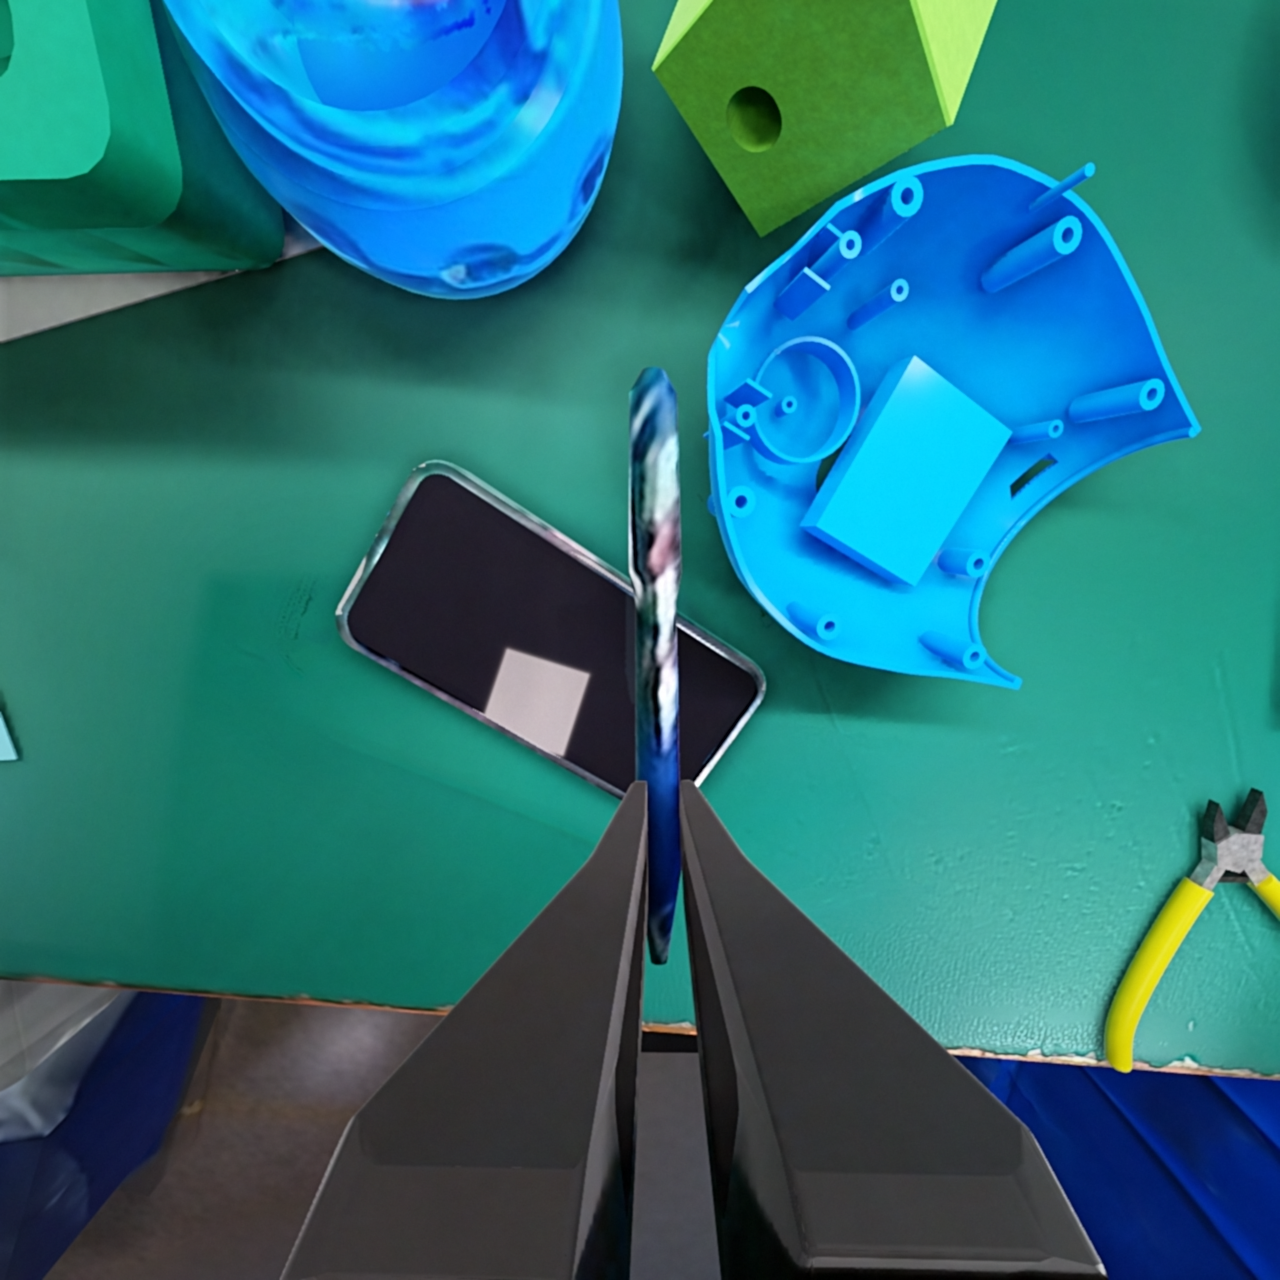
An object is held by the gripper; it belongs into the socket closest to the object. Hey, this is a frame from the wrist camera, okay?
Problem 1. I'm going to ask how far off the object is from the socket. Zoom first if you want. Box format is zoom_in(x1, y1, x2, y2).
zoom_in(310, 0, 1000, 690)
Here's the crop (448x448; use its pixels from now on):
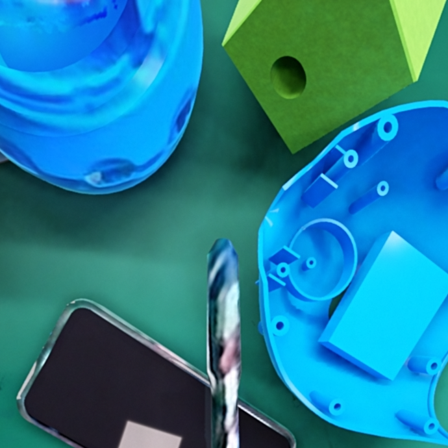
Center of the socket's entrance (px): [288, 78]
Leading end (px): [222, 241]
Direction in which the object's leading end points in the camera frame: [-0.01, -1.00, 0.04]
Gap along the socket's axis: 74.4 mm
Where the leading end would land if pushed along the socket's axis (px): [287, 70]
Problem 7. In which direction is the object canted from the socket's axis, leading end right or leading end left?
Left
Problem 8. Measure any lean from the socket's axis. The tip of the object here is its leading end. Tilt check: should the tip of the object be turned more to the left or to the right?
right
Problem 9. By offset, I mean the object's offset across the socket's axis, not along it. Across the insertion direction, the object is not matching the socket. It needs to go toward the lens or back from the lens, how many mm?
Back from the lens, 2.2 mm.
